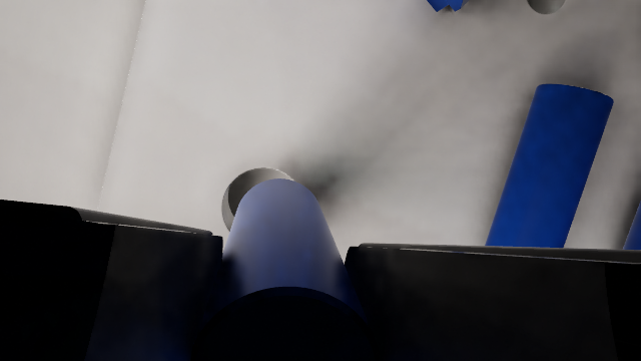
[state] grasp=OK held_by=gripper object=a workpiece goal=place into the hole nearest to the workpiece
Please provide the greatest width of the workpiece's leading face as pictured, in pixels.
87
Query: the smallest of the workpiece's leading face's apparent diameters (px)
83
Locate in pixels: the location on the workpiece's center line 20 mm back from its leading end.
[280, 258]
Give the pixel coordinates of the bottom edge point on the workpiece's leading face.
[279, 261]
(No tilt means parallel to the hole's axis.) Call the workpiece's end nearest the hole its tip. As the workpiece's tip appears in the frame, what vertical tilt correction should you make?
Tip tilted down
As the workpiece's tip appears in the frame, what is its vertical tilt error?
Tip tilted up
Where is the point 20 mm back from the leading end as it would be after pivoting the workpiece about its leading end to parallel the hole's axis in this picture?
[281, 252]
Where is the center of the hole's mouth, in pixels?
[263, 208]
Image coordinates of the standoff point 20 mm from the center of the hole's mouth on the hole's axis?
[261, 232]
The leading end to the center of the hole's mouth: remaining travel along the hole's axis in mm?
Can't tell exactly from nearly end-on: probably 9 to 20 mm. A side view would settle it.
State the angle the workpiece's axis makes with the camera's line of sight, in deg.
15
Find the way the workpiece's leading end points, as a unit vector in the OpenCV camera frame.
[-0.10, -0.18, 0.98]
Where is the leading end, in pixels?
[279, 220]
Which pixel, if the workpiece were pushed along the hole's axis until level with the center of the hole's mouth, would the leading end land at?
[278, 208]
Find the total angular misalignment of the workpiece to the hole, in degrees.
2
